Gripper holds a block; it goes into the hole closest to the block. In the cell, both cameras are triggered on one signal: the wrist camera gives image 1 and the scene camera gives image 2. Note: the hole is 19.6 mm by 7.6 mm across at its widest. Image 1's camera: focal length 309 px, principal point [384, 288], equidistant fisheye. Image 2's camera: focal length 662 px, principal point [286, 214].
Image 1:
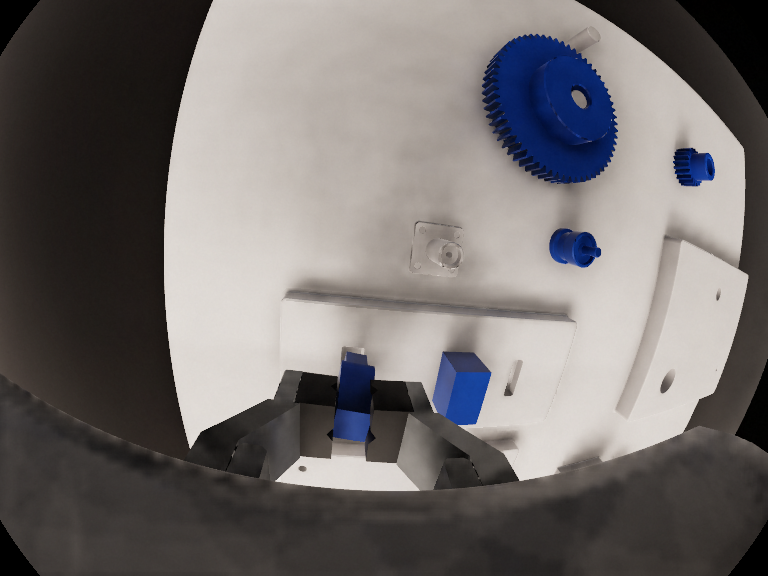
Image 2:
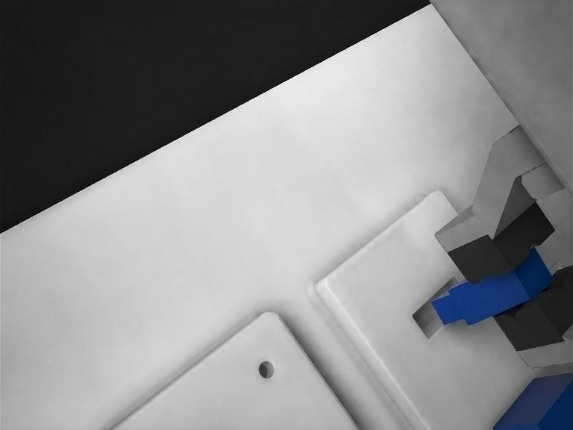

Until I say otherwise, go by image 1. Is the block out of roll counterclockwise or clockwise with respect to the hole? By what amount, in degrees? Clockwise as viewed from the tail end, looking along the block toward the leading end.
7 degrees clockwise
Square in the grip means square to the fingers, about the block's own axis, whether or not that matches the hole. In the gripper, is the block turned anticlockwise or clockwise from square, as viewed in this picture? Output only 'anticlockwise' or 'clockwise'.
clockwise
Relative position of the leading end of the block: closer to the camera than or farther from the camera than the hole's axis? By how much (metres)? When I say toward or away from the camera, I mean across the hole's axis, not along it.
0.0016 m closer
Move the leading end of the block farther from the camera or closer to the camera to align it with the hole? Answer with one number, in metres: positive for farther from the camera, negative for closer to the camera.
0.0016
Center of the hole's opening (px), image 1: [350, 372]
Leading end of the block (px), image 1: [350, 377]
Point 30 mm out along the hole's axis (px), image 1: [352, 425]
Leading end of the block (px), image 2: [460, 297]
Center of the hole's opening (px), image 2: [442, 306]
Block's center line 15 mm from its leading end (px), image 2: [499, 283]
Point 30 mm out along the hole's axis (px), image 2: [522, 279]
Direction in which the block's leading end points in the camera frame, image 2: [-0.41, 0.33, 0.85]
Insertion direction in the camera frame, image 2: [-0.41, 0.32, 0.85]
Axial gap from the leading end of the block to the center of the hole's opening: 0.0063 m
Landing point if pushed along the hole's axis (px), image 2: [445, 302]
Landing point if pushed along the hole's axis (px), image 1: [350, 368]
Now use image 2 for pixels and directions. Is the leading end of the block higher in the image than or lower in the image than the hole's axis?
Higher
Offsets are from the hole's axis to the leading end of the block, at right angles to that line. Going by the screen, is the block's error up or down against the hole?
The error is up on the screen.
